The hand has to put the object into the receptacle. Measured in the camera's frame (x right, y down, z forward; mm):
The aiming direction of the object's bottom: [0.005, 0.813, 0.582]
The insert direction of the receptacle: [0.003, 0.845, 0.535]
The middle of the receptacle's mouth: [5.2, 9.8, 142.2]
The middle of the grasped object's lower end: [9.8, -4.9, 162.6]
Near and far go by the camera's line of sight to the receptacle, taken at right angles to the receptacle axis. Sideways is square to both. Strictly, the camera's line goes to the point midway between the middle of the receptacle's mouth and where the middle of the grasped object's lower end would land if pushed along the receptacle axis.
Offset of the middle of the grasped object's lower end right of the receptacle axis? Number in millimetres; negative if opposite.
3
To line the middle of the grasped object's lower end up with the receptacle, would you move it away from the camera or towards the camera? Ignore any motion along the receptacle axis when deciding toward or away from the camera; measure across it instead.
Towards
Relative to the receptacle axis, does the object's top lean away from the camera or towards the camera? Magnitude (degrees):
Towards, 3°
